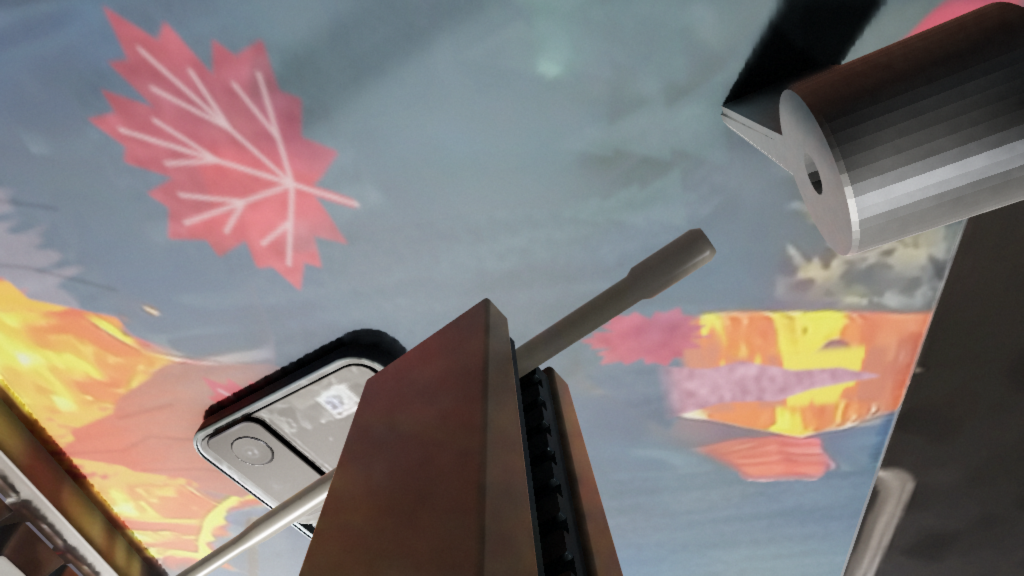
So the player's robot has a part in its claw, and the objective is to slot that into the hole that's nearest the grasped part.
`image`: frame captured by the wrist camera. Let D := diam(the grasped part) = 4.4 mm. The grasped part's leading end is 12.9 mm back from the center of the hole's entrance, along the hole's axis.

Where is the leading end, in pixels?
(708, 239)

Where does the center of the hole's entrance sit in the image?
(812, 173)

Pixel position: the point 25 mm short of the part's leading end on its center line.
(532, 353)

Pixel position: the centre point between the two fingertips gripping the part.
(468, 398)

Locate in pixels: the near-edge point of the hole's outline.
(818, 171)

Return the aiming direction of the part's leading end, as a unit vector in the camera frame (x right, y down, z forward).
[0.80, -0.55, -0.24]

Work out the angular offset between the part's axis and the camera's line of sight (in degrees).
86

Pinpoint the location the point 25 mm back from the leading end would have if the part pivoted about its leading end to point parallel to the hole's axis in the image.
(512, 309)

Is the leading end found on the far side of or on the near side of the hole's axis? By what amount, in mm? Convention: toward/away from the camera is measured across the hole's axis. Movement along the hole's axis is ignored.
1.7 mm to the near side
